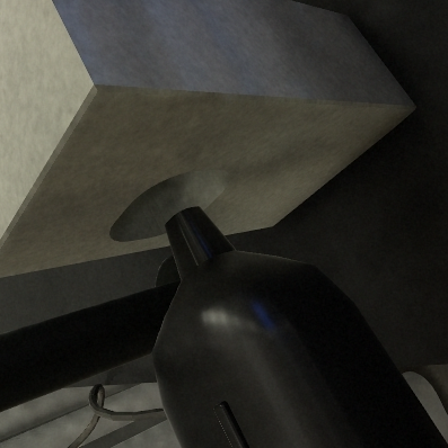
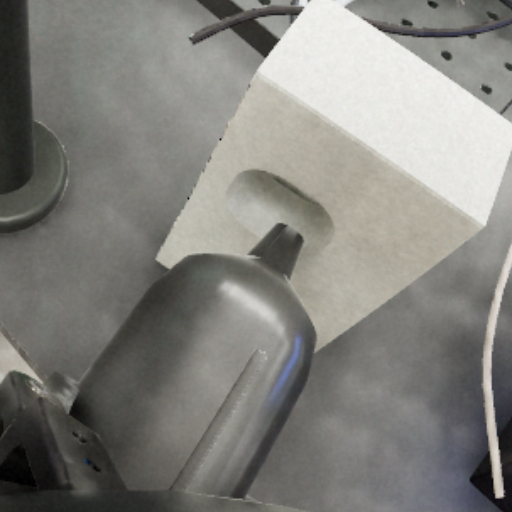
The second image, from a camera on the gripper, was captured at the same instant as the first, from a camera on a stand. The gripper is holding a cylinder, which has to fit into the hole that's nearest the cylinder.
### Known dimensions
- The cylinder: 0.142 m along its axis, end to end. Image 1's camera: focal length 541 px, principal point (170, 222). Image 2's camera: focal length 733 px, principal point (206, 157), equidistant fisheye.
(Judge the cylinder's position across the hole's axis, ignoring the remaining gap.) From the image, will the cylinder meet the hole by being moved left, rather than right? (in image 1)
Yes
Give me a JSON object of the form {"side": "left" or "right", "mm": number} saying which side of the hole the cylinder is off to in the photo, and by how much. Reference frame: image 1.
{"side": "right", "mm": 1.6}
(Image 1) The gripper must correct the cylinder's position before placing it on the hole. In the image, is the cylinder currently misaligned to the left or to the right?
To the right
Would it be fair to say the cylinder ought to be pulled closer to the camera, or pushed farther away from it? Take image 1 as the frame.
pushed
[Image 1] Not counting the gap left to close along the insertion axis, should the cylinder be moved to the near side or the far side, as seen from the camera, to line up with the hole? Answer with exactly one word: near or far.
far
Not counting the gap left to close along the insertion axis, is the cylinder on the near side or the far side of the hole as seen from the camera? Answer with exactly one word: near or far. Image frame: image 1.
near
